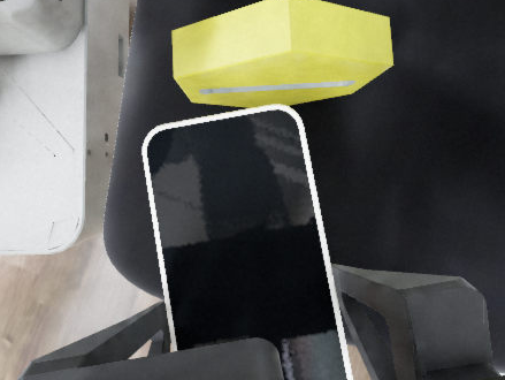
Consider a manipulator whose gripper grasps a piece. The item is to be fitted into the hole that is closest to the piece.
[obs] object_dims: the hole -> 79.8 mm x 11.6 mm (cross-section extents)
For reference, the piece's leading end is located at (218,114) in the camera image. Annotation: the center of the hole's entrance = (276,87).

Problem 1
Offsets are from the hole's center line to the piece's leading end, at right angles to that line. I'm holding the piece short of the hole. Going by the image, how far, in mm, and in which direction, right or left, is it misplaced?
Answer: 31.4 mm, left
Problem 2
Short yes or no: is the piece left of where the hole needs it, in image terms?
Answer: Yes
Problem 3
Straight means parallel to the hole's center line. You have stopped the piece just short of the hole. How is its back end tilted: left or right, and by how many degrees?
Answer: Right, 7°
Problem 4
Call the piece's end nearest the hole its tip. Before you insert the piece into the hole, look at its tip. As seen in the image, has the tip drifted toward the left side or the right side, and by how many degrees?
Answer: The left side, 7 degrees
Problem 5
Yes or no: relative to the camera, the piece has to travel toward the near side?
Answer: No
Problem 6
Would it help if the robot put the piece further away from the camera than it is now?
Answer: Yes
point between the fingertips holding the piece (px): (249,295)
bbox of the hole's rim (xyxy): [207, 81, 348, 93]
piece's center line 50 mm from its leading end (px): (235,216)
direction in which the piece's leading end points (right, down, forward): [-0.17, -0.98, 0.08]
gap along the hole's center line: 18.3 mm
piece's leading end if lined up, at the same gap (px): (278,119)
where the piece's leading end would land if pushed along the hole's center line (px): (216,78)
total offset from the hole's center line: 42.3 mm
